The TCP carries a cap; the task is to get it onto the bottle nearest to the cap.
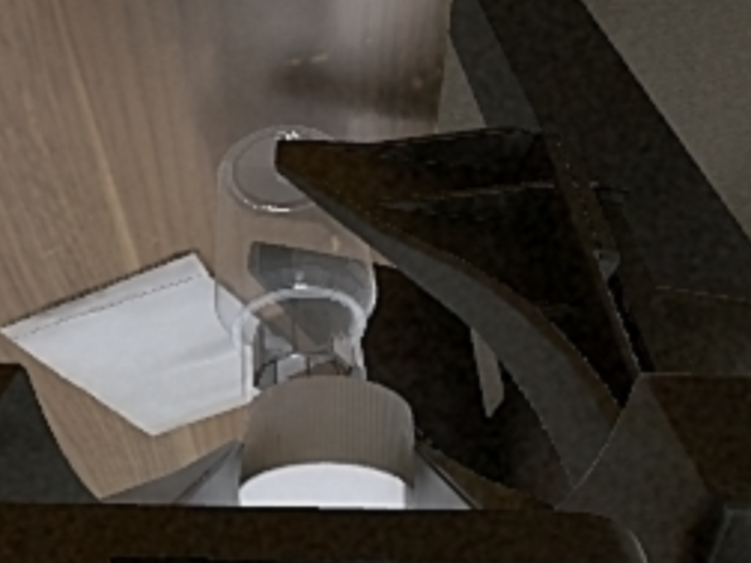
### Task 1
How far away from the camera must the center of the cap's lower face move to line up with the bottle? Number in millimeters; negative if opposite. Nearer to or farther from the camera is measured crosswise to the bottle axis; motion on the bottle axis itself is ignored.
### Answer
17
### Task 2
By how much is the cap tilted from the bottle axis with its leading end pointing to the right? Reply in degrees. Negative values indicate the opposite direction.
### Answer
6.8
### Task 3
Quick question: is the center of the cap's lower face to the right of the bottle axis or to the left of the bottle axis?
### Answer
Right
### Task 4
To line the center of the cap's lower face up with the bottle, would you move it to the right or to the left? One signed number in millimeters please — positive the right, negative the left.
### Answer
-5
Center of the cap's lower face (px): [328, 418]
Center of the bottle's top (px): [303, 377]
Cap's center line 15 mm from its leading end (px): [326, 489]
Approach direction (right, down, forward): [-0.11, -0.66, 0.75]
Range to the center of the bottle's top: 19.6 cm
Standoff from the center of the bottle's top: 20 mm
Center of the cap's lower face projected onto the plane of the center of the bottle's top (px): [319, 338]
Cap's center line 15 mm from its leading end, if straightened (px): [335, 488]
